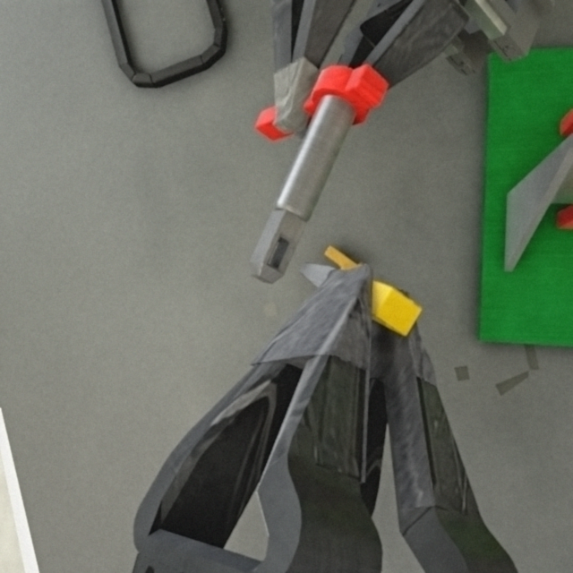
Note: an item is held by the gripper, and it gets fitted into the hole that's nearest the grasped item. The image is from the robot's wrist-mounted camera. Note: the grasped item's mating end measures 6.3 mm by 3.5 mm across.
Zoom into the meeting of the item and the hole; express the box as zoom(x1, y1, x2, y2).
zoom(250, 190, 370, 310)
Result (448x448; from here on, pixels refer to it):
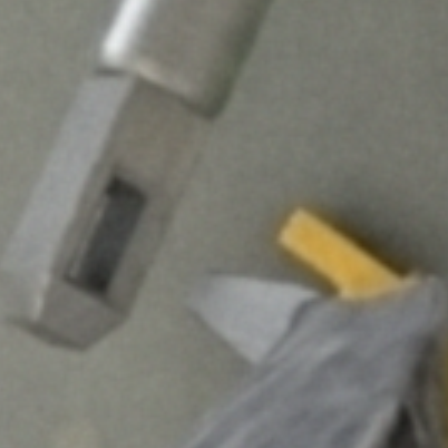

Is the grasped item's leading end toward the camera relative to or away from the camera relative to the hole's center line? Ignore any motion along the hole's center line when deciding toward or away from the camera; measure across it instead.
away

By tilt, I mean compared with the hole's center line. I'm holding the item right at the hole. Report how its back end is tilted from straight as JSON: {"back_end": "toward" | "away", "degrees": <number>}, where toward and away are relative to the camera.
{"back_end": "toward", "degrees": 4}

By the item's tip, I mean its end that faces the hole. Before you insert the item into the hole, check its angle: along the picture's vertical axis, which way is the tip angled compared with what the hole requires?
Up

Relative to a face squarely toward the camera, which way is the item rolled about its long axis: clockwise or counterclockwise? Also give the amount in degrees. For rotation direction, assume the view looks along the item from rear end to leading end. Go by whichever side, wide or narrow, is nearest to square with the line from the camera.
8° clockwise

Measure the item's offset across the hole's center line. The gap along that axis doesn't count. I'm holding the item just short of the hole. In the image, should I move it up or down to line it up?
up

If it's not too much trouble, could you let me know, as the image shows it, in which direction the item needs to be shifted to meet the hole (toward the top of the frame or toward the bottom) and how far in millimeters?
Toward the top of the frame, 5 mm

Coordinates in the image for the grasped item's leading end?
[207, 296]

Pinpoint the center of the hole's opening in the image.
[115, 235]

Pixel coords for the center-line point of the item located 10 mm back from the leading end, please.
[265, 323]

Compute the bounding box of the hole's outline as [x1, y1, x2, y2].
[70, 169, 159, 300]

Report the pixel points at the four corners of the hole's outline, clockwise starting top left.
[118, 169], [159, 194], [112, 300], [70, 276]

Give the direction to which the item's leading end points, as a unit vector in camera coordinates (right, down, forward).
[-0.44, -0.24, 0.86]

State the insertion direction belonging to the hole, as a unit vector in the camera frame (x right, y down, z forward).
[-0.52, -0.07, 0.85]

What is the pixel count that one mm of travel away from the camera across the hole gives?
10.2

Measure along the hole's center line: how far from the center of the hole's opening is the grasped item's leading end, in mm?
3 mm

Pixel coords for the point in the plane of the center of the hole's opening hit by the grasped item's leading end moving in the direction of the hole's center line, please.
[186, 295]
